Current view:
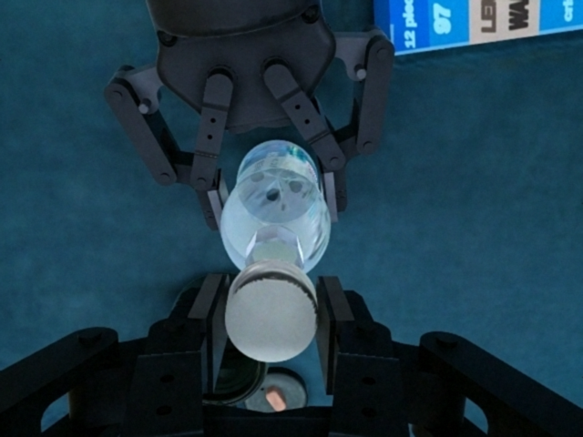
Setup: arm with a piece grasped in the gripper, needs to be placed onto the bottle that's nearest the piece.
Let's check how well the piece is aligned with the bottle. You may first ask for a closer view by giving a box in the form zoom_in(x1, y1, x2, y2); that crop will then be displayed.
zoom_in(160, 190, 340, 370)
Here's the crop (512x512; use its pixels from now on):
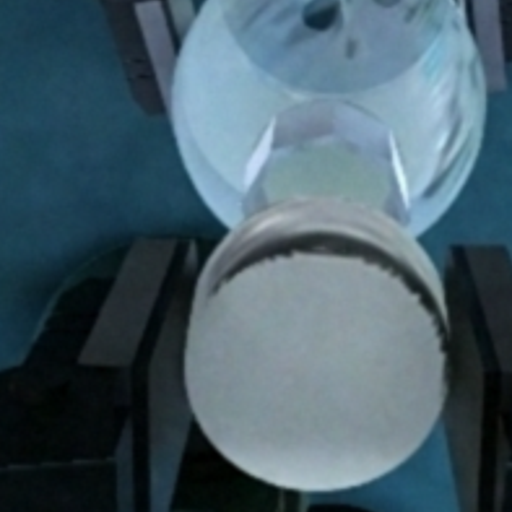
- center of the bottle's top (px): (325, 213)
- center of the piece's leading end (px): (319, 307)
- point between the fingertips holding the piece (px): (319, 339)
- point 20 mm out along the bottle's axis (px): (322, 274)
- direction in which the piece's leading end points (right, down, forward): [-0.03, -0.22, 0.98]
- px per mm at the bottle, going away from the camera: 6.1
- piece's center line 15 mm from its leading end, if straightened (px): (316, 371)
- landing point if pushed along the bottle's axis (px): (324, 197)

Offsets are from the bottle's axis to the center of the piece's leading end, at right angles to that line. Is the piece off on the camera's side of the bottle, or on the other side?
the camera's side

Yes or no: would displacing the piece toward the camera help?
No

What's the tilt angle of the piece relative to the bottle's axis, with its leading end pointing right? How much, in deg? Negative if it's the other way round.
-1

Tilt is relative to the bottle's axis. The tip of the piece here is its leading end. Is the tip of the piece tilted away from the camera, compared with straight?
Yes
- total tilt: 6°
